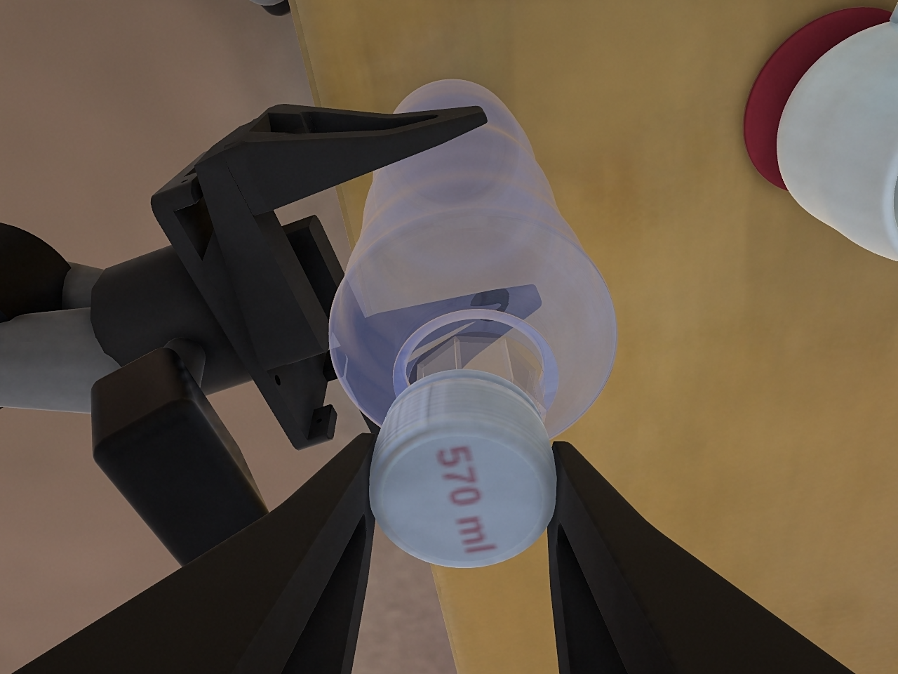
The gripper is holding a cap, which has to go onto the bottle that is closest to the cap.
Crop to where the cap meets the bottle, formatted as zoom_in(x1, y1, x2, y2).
zoom_in(320, 320, 590, 590)
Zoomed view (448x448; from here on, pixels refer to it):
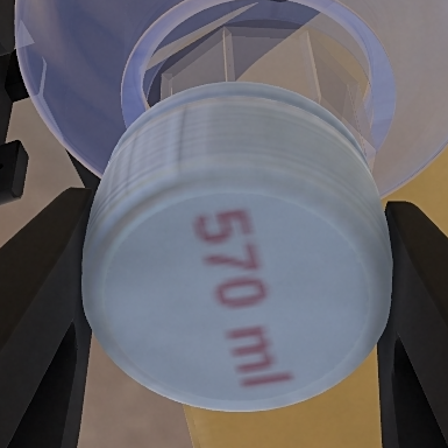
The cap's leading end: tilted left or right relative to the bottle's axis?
Right
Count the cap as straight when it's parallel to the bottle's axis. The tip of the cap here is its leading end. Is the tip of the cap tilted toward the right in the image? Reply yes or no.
yes
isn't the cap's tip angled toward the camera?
no
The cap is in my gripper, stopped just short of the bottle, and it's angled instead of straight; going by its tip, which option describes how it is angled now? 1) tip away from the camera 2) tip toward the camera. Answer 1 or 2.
1
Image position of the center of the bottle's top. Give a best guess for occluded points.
(264, 182)
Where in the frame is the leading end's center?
(238, 197)
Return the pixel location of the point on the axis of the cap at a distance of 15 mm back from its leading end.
(236, 280)
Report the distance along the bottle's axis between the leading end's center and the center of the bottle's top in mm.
2.6 mm
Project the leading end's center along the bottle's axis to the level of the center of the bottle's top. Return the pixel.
(237, 183)
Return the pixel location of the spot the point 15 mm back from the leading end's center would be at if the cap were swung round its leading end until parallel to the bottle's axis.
(243, 287)
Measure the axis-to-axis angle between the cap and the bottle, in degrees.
5 deg
